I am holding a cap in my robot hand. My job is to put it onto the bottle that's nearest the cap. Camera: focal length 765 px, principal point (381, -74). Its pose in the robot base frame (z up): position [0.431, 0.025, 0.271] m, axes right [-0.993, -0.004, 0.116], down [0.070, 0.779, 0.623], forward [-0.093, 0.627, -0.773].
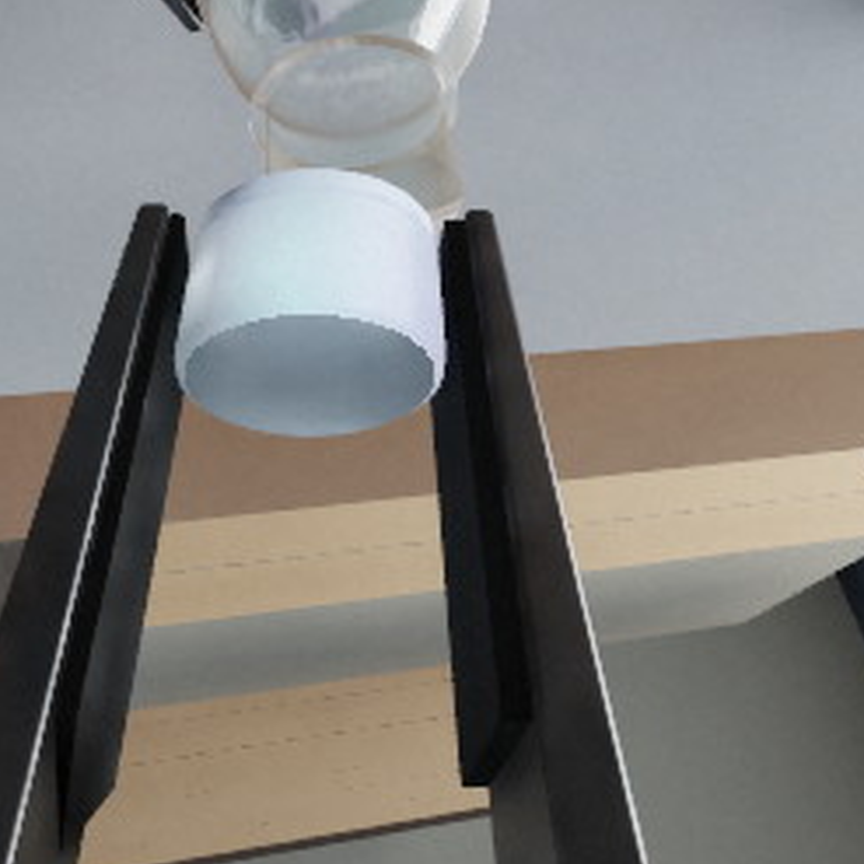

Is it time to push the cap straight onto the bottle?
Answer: Not yet. Tilt the cap's rear end 5.3° right and 4.2° farther from the camera, pivoting on its leading end. Move the cap 8.3 mm right and 0.9 mm farther from the camera. Then guide it straight on.
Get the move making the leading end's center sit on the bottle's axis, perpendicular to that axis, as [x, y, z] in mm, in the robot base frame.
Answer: [-8.3, 0.8, 0.0]
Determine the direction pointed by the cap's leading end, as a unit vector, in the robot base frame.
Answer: [-0.09, 0.07, -0.99]
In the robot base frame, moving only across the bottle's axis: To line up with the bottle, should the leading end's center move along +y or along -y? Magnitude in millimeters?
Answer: +y, 0.8 mm
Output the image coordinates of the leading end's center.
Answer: (317, 243)
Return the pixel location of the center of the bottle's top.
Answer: (366, 208)
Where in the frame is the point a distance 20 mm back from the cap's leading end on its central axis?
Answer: (310, 377)
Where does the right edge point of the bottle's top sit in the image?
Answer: (464, 197)
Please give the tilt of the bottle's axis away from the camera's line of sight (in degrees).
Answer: 59.2°
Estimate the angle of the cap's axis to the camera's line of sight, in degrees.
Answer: 57.3°
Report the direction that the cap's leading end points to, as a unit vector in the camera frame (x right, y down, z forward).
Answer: [-0.02, -0.57, 0.82]
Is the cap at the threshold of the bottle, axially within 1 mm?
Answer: No
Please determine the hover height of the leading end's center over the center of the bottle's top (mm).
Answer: 5.7 mm
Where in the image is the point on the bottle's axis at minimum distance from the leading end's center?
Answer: (369, 240)
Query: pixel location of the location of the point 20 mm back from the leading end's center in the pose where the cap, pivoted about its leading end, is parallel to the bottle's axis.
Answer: (325, 380)
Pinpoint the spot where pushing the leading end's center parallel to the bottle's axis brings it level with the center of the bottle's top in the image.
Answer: (315, 211)
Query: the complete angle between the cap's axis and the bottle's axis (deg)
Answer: 6.7°
